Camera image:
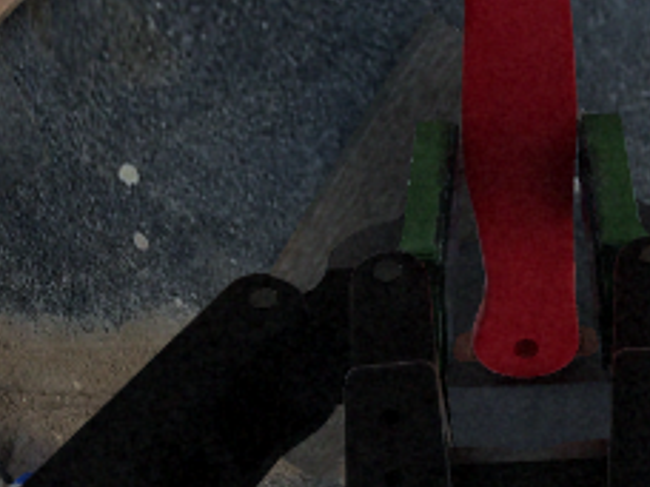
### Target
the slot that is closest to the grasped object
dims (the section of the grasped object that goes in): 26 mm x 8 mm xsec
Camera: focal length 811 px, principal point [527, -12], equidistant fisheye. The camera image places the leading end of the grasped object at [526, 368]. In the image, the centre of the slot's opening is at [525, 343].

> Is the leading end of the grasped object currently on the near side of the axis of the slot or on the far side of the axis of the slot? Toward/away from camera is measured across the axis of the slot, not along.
Near side

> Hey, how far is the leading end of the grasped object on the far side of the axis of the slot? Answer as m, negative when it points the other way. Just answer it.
-0.0145

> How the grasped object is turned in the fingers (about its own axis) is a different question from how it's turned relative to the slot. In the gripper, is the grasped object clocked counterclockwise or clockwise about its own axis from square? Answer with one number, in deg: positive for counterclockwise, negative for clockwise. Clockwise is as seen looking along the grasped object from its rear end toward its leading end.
0

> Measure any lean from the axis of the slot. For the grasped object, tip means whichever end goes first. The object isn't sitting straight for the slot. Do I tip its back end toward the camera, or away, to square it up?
Away

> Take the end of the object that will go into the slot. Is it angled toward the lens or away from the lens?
Away from the lens

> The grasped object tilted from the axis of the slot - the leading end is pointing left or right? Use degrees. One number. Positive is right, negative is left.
-1
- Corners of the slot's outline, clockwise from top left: [469, 333], [583, 328], [586, 353], [465, 358]
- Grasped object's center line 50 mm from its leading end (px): [520, 234]
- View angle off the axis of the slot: 60°
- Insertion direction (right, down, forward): [0.06, 0.99, 0.08]

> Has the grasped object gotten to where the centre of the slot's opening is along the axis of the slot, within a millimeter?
Yes
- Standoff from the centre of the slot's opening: 0.0009 m
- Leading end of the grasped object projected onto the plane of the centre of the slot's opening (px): [526, 371]
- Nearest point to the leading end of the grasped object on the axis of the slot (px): [525, 340]
